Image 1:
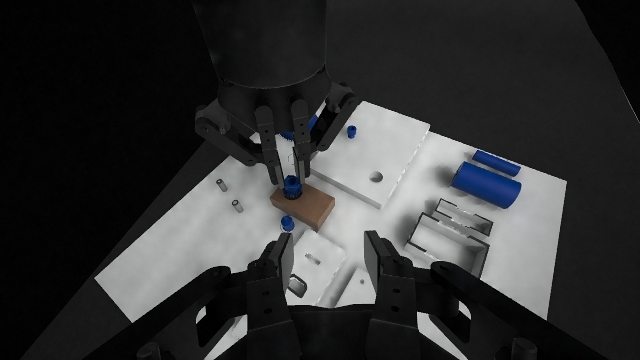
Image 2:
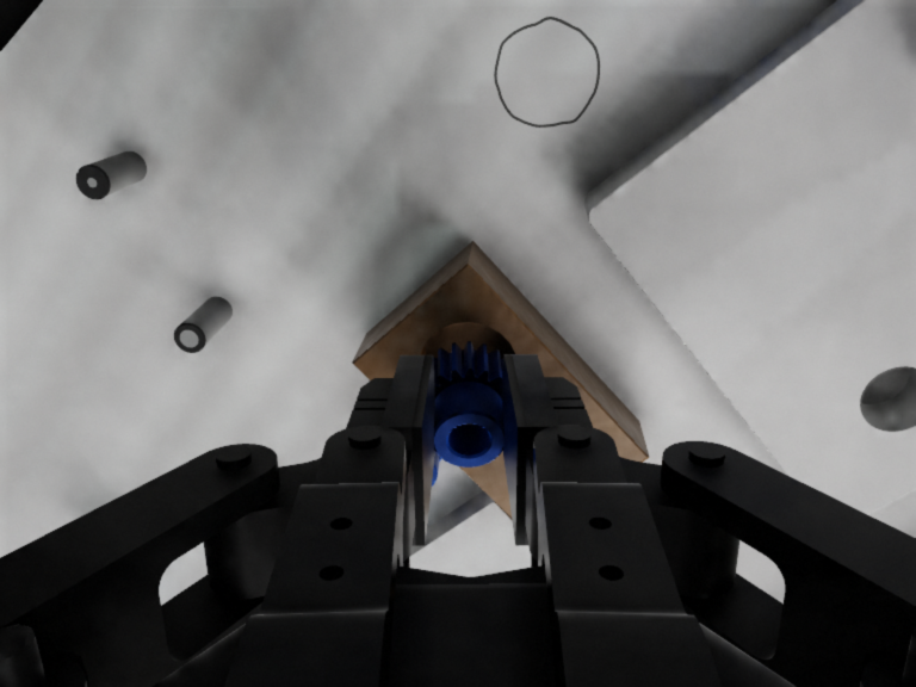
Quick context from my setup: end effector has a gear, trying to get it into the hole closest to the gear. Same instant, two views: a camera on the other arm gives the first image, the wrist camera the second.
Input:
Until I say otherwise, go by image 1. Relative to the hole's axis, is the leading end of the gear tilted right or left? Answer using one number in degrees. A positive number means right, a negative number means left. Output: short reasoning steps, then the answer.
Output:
Leading end at (292, 189)
20 mm back along its center line: (291, 181)
If it were straight, that would be at (289, 179)
The difference has a component of 1.6 px right
At about 0.95 px/mm, that's 1.6 / 0.95 = 1.7 mm
Its back end leans asin(1.7 / 20) = 5° that way, so its leading end points left
Final answer: -5
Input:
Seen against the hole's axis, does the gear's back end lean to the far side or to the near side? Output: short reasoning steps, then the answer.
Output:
If it were straight, the gear would be seen about 34° from end-on
It's seen about 24° from end-on
Its back end leans 34 - 24 = 10° to the near side, so its leading end points to the far side
Final answer: Near side
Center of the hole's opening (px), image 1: (292, 191)
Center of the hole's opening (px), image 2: (468, 368)
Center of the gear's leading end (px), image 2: (467, 381)
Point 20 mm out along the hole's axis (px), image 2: (461, 409)
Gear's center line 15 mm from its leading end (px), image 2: (468, 424)
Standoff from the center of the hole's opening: 5.8 mm
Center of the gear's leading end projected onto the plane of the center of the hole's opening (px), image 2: (469, 370)
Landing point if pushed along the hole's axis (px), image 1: (292, 191)
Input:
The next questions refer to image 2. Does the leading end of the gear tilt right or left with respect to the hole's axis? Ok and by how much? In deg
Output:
6° left
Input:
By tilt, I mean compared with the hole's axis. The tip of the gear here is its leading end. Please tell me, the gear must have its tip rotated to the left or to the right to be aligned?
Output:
To the right.
